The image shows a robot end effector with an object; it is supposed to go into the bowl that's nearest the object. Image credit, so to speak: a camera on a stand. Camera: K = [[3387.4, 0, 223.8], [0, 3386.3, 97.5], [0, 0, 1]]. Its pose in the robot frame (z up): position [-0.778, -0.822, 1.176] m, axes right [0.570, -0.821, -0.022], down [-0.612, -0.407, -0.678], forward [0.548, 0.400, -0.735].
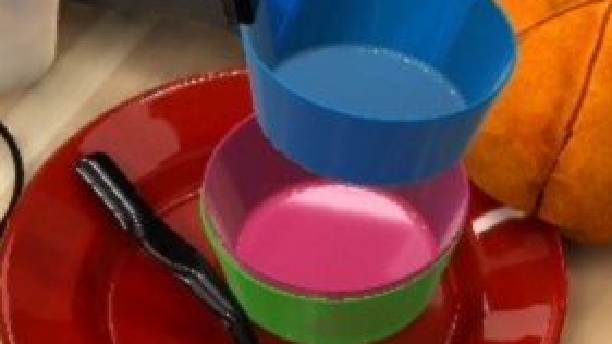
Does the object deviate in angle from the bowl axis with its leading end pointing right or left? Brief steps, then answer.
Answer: Leading end at [363, 117]
30 mm back along its center line: [372, 64]
If it were straight, that would be at [363, 70]
The difference has a component of 9.0 px right
At about 2.33 px/mm, that's 9.0 / 2.33 = 3.9 mm
Its tail end leans asin(3.9 / 30) = 7° that way, so its leading end points left
So: Left
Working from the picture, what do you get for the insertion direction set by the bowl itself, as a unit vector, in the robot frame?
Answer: [0.00, 0.00, -1.00]
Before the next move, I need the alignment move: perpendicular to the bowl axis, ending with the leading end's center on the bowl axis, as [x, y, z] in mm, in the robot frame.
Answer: [-4.8, 10.6, 0.0]
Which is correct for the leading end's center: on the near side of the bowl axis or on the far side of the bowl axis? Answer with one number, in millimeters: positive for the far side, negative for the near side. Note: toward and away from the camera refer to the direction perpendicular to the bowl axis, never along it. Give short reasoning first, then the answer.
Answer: Leading end at [363, 117], bowl at [336, 190]
Gap along the axis ≈ 50.6 mm
Pushed straight in, it lands at [362, 193]
Its miss has a component of 2.9 px to the near side
Scale that way ≈ 1.69 px/mm
Offset = 2.9 / 1.69 = 1.7 mm
So: -1.7
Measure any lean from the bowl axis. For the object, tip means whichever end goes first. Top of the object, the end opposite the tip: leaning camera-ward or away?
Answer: Away
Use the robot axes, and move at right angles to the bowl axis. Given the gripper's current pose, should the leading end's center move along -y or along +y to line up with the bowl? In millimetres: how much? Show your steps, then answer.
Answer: Move right ≈ -11.5 mm, along [0.54, -0.84, 0.00]
Move to the far side ≈ 1.7 mm, along [0.84, 0.54, 0.00]
y: -11.5 × -0.84 + 1.7 × 0.54 = 10.6 mm
So: +y, 10.6 mm
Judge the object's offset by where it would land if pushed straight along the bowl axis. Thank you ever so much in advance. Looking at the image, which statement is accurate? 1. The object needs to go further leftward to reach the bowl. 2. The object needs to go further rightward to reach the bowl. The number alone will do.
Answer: 1
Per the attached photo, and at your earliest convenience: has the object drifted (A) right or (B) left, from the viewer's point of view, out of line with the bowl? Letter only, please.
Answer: A
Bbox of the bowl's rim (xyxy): [207, 96, 465, 289]
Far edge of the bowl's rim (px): [337, 95]
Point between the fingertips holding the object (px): [244, 11]
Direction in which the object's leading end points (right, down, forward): [-0.11, 0.77, 0.63]
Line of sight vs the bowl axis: 41°
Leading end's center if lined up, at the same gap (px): [336, 114]
